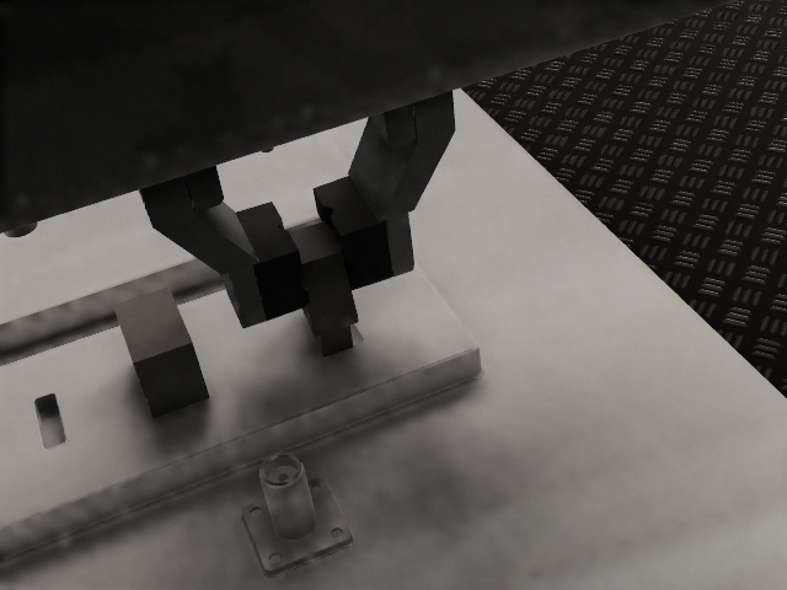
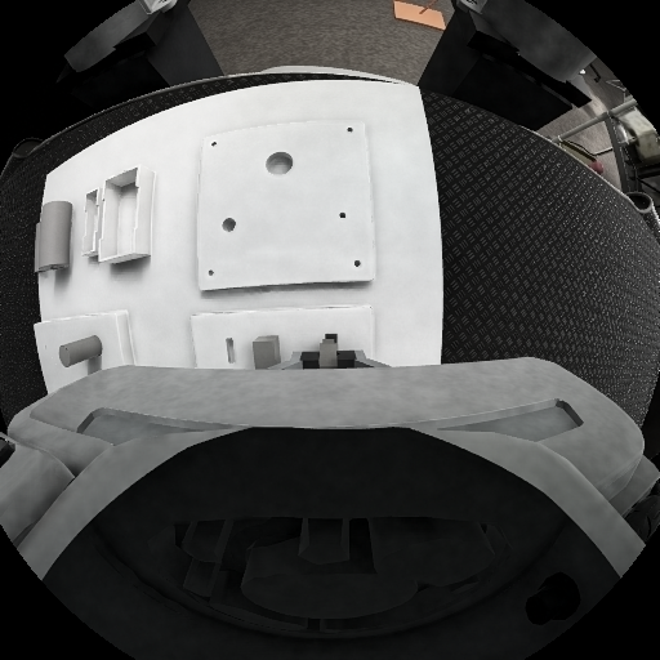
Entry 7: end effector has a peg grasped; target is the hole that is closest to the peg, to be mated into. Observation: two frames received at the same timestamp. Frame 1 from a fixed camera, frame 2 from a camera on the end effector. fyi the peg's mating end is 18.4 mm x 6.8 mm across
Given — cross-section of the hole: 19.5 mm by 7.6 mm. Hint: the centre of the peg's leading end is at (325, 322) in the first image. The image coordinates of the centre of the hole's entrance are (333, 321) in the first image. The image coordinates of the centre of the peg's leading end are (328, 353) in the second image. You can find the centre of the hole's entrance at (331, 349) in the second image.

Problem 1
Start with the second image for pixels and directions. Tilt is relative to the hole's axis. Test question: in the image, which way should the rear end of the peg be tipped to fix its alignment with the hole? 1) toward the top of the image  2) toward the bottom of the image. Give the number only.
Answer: 1

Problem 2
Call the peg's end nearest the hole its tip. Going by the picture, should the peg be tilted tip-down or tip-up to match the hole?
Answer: tip-down

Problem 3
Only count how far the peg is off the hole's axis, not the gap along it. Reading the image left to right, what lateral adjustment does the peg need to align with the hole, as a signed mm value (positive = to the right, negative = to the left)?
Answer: +2.2 mm

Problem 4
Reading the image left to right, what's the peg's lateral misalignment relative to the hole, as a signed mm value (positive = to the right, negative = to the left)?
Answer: -2.2 mm

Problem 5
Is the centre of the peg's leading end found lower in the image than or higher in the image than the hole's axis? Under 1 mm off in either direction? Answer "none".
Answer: Lower

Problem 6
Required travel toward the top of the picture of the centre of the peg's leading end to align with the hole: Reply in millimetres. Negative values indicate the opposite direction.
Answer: 1.8

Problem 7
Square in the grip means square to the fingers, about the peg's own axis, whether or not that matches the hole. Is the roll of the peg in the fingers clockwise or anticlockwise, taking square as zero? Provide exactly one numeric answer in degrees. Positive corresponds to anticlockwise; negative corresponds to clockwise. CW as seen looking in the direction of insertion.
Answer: -2
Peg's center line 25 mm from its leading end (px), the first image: (312, 244)
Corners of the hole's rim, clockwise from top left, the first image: (303, 302), (334, 291), (364, 340), (332, 352)
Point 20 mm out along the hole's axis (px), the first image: (318, 250)
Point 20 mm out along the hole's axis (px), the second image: (332, 358)
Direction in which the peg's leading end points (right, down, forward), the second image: [-0.01, -0.35, 0.94]
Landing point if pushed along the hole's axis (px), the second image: (328, 352)
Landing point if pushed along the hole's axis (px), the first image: (326, 328)

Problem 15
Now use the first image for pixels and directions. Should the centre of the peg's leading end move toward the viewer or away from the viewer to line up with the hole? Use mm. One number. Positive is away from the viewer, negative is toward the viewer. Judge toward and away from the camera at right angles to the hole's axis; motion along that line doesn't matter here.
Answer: 2.2

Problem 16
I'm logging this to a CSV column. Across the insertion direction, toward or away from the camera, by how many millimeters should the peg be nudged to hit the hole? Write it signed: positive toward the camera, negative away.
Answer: -2.2
